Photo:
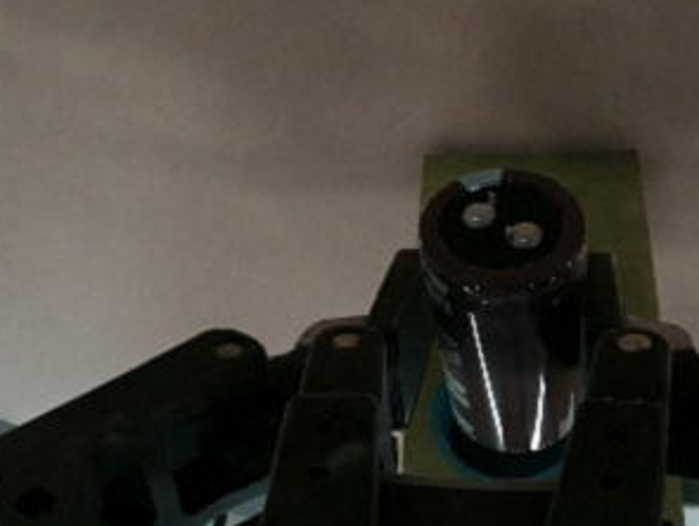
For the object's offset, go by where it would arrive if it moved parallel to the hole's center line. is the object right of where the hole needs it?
yes

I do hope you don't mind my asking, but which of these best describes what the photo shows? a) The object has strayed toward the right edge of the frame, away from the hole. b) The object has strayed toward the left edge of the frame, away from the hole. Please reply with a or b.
a

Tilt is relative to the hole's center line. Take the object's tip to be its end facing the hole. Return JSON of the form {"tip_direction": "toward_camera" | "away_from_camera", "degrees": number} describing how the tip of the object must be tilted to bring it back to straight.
{"tip_direction": "away_from_camera", "degrees": 12}

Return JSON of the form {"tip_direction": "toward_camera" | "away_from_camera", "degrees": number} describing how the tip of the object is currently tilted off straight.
{"tip_direction": "toward_camera", "degrees": 12}

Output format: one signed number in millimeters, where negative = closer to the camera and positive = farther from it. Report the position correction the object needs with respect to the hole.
-2.6

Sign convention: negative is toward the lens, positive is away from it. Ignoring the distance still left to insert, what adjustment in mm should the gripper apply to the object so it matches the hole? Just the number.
-2.6
